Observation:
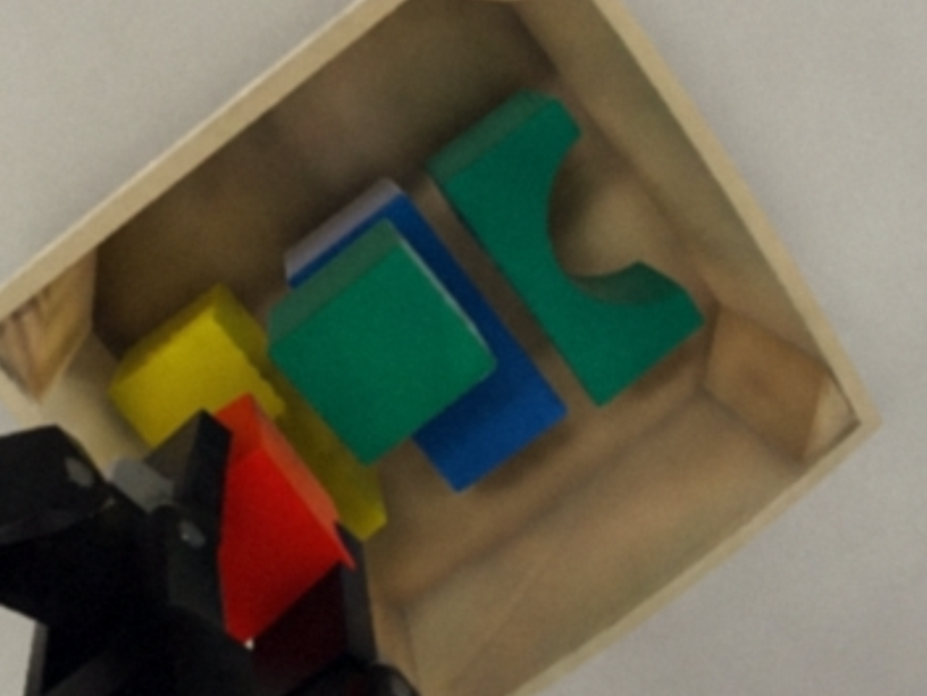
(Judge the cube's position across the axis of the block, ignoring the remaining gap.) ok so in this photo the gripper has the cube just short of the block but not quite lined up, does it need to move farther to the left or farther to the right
farther to the right
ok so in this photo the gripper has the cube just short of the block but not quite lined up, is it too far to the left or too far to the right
too far to the left
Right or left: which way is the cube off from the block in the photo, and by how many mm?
Left, 3.0 mm
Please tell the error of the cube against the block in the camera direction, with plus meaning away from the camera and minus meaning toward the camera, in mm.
-2.5 mm
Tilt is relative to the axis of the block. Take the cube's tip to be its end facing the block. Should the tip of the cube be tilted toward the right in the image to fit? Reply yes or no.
yes
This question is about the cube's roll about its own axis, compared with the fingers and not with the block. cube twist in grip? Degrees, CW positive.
+12°
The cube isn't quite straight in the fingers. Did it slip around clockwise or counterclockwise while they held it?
It slipped around clockwise, 12 degrees.
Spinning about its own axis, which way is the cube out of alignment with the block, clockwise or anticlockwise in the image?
It's out clockwise.
